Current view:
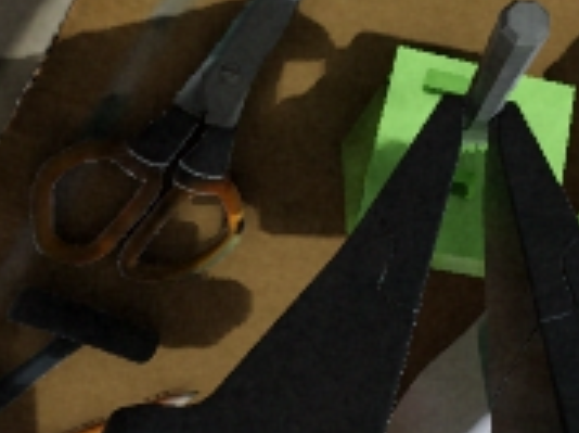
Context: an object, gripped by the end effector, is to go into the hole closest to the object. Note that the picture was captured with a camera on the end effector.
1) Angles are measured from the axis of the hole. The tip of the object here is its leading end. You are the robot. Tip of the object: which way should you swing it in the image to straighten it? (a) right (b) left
b
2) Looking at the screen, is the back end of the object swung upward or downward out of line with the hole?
downward
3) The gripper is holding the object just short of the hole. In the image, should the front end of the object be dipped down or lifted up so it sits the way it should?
down
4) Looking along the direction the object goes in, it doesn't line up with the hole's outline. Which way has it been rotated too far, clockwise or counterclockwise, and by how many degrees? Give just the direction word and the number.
counterclockwise 10.1
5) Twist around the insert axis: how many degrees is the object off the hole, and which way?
10.1°, counterclockwise
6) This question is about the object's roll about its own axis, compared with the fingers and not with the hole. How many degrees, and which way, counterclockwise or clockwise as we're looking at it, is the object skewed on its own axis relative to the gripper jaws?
6.3 degrees counterclockwise
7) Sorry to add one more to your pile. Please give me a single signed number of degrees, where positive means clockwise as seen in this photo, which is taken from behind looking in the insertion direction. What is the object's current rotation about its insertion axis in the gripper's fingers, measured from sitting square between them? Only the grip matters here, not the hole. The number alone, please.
-6.3
